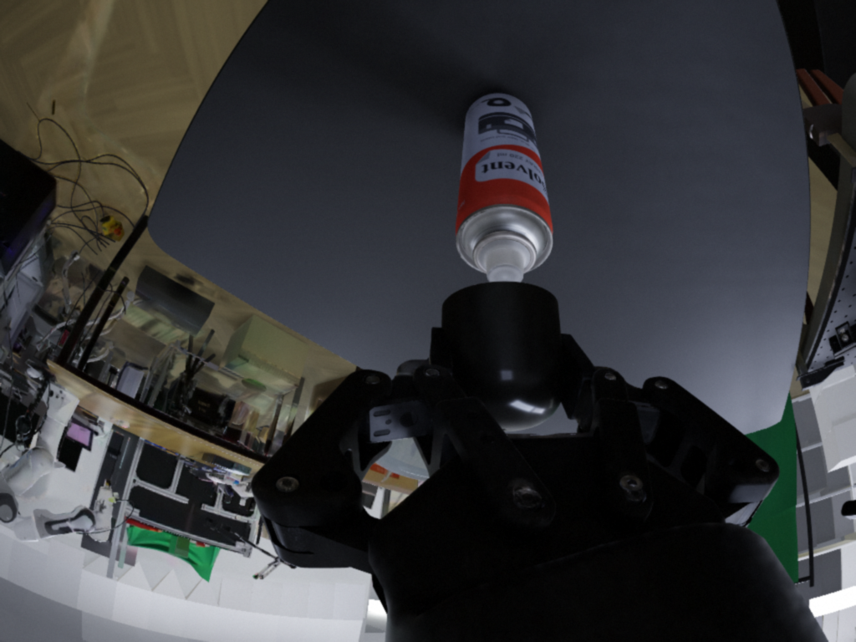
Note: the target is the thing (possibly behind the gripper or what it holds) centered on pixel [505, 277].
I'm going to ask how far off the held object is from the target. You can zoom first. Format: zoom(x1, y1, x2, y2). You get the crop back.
zoom(340, 220, 590, 470)
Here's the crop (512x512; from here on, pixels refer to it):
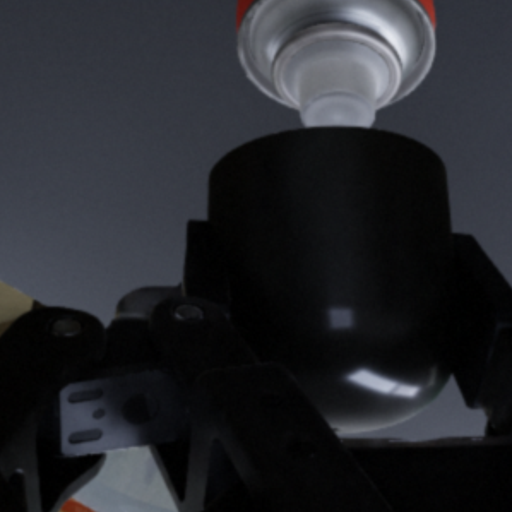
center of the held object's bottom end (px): (327, 183)
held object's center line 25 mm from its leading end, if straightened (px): (326, 284)
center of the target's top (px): (337, 118)
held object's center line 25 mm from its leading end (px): (331, 293)

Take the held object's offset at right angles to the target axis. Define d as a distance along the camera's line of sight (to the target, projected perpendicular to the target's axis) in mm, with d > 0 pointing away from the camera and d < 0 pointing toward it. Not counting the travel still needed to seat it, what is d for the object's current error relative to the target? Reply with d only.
-1

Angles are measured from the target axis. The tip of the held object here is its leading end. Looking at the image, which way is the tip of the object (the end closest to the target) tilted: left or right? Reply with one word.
left
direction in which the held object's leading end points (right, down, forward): [0.04, -0.92, 0.40]

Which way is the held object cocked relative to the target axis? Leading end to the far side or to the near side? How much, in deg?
10.8 deg to the near side

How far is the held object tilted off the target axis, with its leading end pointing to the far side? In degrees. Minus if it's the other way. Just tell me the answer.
-10.8

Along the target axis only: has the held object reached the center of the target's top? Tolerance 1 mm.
no
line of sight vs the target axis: 49.3 deg
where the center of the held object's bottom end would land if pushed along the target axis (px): (327, 114)
